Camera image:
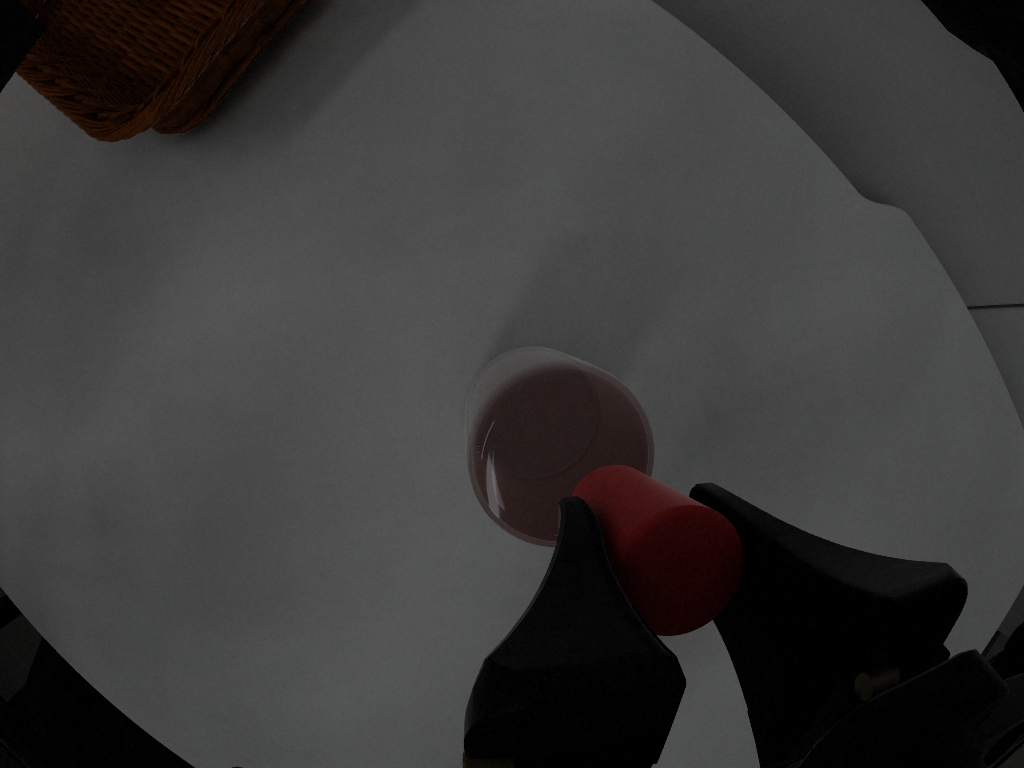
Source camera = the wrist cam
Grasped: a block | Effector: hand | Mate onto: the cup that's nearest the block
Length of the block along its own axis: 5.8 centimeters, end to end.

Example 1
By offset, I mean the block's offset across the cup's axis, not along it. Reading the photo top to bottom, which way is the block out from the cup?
Toward the bottom
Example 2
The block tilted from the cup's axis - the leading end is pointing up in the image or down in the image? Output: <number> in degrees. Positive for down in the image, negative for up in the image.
7.2
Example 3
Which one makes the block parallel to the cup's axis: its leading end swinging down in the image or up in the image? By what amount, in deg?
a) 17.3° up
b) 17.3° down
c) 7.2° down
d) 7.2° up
d
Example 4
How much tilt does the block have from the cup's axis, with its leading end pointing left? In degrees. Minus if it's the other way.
-1.9
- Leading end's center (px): (613, 509)
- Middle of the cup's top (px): (567, 464)
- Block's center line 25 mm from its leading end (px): (635, 530)
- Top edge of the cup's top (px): (568, 372)
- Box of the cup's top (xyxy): [475, 373, 653, 547]
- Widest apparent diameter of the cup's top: 182 px
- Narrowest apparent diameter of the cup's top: 171 px
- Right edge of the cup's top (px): (653, 460)
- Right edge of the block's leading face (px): (656, 506)
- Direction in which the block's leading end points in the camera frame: [-0.03, 0.03, 1.00]
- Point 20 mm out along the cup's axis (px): (580, 483)
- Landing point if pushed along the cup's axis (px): (610, 505)
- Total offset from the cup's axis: 19.8 mm
